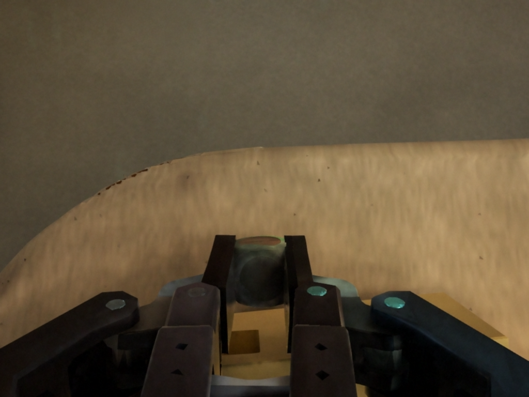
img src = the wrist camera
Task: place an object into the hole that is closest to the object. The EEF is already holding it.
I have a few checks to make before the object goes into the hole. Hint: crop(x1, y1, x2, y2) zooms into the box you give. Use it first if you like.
crop(130, 97, 430, 397)
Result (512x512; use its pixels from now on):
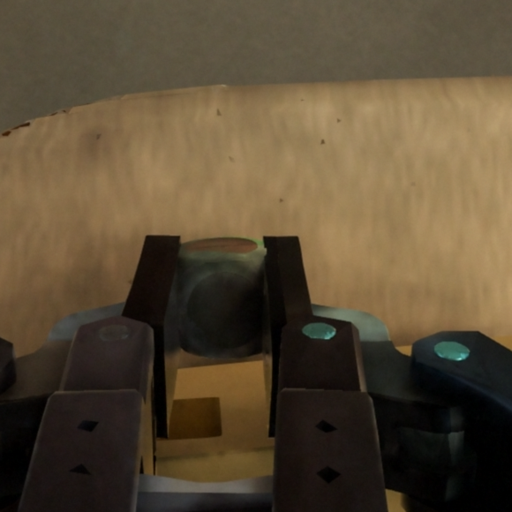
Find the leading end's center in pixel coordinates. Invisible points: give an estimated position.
[227, 343]
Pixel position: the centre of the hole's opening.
[163, 419]
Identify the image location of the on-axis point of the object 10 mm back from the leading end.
[223, 292]
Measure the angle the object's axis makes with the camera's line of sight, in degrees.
69.8
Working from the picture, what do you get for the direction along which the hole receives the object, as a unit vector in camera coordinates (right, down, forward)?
[0.09, 0.99, 0.08]
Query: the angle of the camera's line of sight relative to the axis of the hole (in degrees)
71.3
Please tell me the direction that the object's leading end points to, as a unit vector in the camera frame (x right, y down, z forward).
[0.09, 0.98, 0.18]
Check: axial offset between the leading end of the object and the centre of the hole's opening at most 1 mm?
No
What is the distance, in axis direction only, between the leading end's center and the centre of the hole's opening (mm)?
14.3
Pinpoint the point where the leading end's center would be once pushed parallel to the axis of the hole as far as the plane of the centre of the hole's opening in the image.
[234, 416]
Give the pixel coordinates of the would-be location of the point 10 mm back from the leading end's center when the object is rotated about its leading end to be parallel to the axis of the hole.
[222, 291]
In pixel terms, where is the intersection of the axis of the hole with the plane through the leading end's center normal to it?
[156, 346]
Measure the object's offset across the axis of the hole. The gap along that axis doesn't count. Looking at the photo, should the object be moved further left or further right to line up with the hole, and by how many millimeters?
Further left, 13.6 mm
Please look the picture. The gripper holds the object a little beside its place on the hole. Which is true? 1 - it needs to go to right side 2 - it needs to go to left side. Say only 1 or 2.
2
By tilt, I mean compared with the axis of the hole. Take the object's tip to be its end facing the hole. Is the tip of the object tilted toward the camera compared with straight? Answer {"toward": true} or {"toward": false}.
{"toward": false}
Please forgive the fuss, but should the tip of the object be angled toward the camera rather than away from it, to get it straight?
Yes
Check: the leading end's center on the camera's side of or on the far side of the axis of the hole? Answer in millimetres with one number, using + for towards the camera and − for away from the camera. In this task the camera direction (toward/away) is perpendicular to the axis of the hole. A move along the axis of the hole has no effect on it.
+3.1
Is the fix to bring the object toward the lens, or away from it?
Away from the lens, 3.1 mm.
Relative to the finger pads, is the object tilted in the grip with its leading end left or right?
Right
